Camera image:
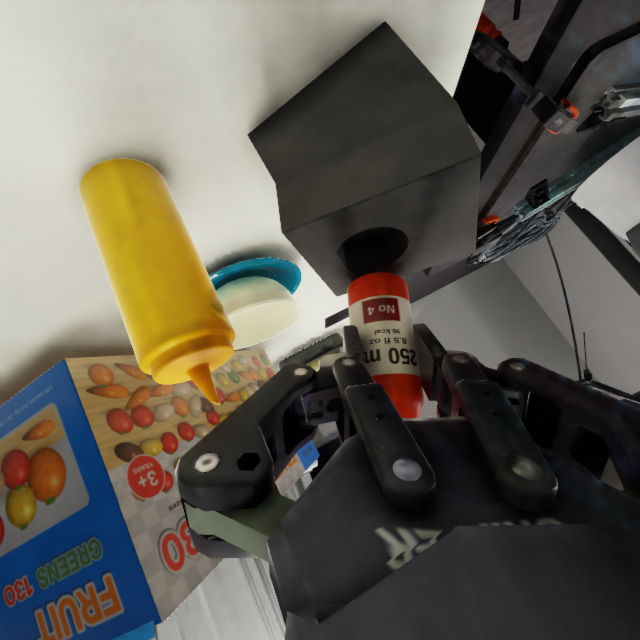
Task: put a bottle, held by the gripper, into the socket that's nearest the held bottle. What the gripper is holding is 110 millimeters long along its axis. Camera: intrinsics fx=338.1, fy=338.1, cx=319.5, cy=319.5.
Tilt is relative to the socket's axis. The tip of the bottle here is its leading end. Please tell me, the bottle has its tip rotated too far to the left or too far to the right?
Too far to the right.
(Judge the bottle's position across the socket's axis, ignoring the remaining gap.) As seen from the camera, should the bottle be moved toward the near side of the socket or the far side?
near
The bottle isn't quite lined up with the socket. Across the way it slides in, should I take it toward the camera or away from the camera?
toward
